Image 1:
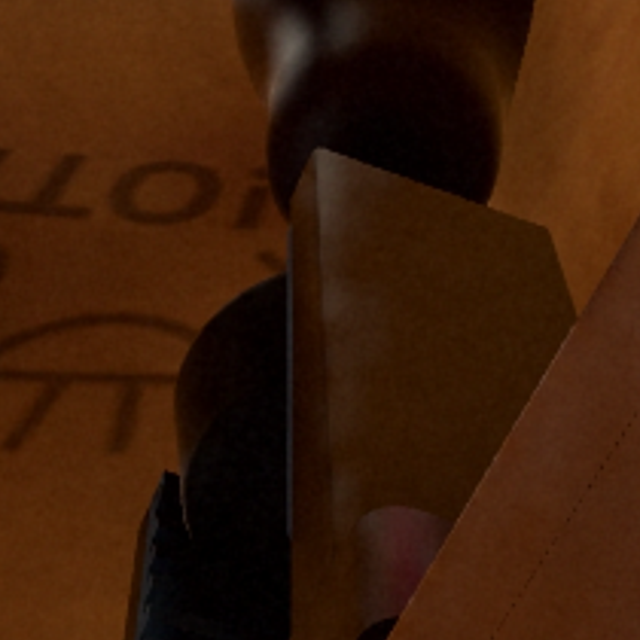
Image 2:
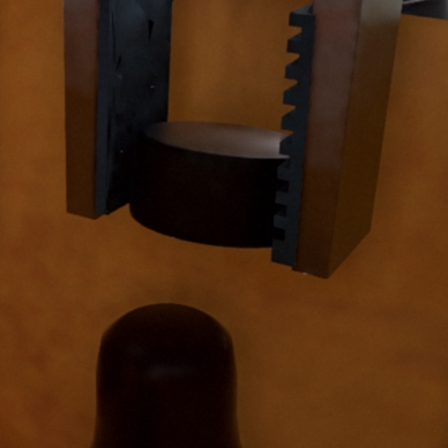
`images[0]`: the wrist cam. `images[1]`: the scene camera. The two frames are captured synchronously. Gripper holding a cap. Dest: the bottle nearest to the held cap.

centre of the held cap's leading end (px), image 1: [334, 389]
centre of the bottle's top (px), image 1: [379, 184]
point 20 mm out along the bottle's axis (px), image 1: [371, 278]
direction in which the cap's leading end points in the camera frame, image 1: [-0.13, -0.53, 0.84]
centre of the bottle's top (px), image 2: [166, 329]
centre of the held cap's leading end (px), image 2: [217, 220]
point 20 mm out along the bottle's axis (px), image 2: [165, 236]
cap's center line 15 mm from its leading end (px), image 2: [227, 137]
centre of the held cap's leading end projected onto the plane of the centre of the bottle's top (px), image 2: [216, 341]
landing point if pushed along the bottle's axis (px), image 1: [350, 259]

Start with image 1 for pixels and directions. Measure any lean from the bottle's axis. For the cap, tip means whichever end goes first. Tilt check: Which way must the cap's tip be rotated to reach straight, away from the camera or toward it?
The tip must be rotated 4° away from the camera.

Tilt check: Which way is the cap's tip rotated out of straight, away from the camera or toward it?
The tip is rotated 4° toward the camera.

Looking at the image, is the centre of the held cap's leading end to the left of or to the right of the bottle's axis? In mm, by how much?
left, 2.4 mm

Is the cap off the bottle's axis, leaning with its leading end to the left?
yes

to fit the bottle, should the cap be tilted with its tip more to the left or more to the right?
right

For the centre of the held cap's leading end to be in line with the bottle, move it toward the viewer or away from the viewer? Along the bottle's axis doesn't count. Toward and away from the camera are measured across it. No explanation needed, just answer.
toward

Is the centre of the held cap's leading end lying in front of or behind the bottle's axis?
behind

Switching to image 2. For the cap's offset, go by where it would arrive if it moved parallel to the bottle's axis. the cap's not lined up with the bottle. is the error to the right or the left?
to the right

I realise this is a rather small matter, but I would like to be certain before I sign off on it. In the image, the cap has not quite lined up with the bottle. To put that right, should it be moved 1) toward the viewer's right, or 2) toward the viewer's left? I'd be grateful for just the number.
2
